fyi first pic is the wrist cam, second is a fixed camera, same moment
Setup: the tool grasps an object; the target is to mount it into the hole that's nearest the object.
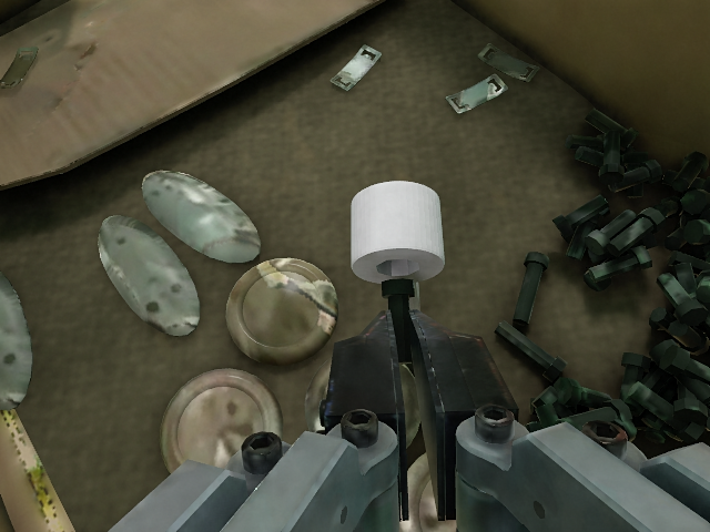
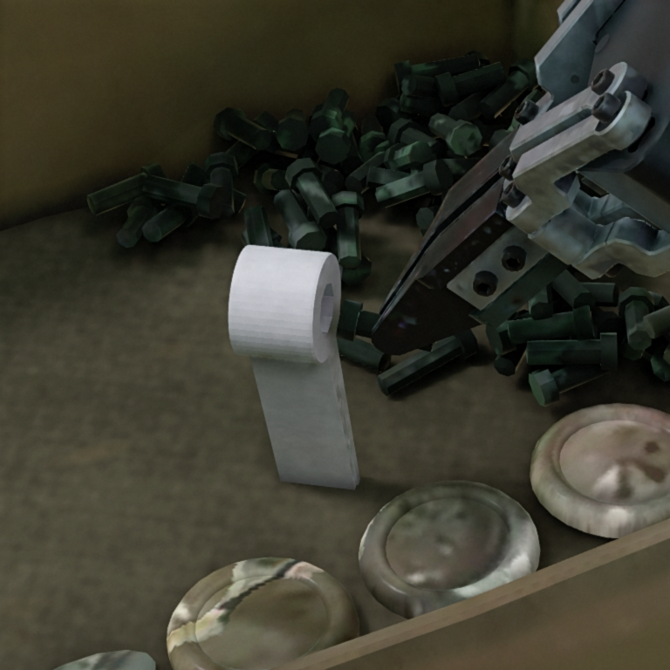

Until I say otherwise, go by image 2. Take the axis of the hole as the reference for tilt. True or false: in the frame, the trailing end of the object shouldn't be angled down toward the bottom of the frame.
True

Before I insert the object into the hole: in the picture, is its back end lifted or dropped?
Dropped

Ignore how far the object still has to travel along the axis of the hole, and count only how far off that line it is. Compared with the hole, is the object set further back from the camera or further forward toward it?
Further back

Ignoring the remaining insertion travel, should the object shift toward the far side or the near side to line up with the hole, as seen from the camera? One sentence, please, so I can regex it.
It should shift toward the near side.

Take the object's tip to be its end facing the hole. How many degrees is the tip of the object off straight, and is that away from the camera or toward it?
8°, toward the camera

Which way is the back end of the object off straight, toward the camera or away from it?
Away from the camera, by 8°.
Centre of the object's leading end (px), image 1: [397, 281]
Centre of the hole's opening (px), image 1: [397, 267]
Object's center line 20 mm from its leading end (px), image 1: [401, 356]
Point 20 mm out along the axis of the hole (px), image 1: [400, 340]
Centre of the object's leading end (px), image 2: [340, 318]
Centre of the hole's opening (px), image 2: [327, 308]
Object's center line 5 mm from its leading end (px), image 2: [362, 323]
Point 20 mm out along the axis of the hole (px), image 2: [413, 317]
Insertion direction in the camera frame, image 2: [-0.97, -0.10, 0.24]
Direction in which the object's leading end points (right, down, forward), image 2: [-0.97, -0.22, 0.10]
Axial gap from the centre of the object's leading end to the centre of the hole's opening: 3.0 mm
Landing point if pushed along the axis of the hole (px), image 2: [327, 317]
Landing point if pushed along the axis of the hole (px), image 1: [397, 271]
